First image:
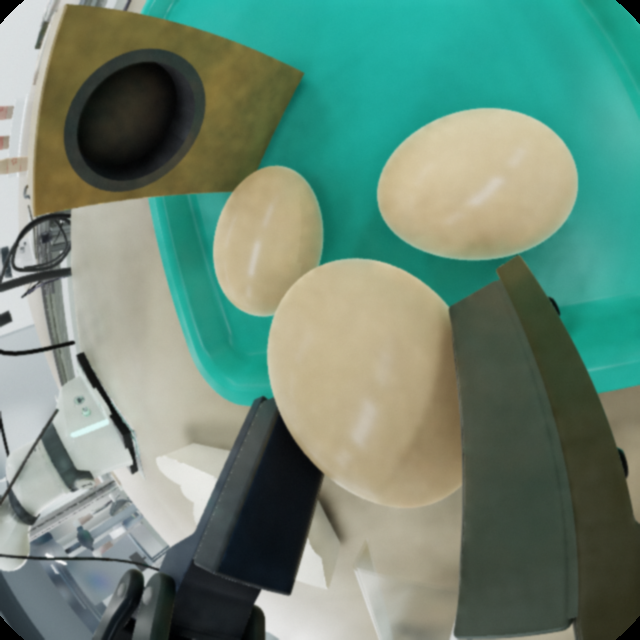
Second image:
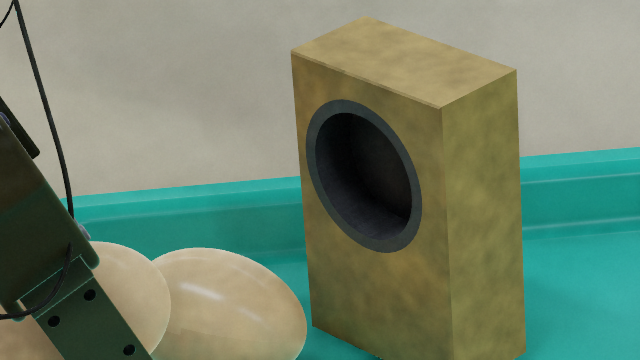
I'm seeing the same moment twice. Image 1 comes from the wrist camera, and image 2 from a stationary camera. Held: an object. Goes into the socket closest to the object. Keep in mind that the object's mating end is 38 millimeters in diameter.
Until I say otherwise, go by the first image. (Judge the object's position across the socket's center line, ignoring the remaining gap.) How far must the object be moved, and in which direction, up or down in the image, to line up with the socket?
8.8 mm up
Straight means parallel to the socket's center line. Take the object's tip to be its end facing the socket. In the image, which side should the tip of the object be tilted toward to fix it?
Left
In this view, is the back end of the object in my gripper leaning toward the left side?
Yes
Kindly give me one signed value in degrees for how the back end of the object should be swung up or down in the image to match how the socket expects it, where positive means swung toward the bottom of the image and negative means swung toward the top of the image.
-18°
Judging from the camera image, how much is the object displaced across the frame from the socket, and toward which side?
2.0 mm toward the right
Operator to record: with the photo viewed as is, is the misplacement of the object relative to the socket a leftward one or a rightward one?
Rightward
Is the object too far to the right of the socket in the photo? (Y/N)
Y
